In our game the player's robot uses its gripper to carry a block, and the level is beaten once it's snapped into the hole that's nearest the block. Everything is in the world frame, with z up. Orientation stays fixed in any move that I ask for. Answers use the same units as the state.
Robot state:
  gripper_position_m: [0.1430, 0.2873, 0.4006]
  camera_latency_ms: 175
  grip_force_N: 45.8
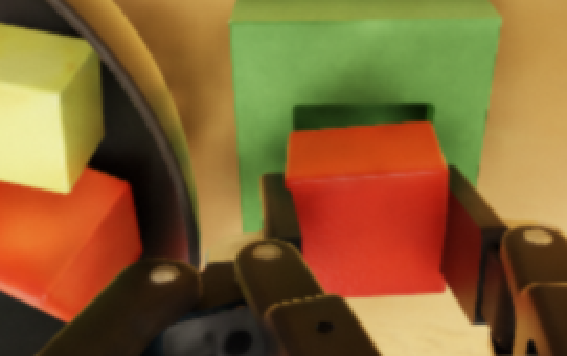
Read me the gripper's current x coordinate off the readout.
0.1430 m
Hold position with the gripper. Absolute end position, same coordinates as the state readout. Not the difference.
[0.1430, 0.2873, 0.4006]
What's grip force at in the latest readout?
45.8 N
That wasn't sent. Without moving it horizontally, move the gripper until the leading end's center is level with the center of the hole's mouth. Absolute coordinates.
[0.1430, 0.2873, 0.3920]
